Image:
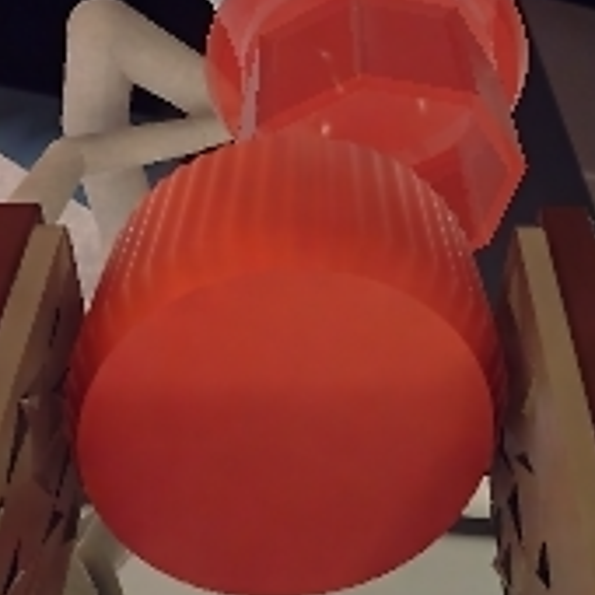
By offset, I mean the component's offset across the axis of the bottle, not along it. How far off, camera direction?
5.7 mm too far from the camera.
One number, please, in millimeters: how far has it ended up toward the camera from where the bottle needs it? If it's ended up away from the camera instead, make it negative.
-5.7 mm
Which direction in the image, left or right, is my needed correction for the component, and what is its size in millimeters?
Right, 7.7 mm
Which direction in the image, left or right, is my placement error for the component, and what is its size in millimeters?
Left, 7.7 mm
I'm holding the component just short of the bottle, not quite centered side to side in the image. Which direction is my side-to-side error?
Leftward.
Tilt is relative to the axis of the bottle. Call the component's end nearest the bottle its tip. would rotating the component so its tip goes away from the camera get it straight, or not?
no
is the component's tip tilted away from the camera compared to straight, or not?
yes
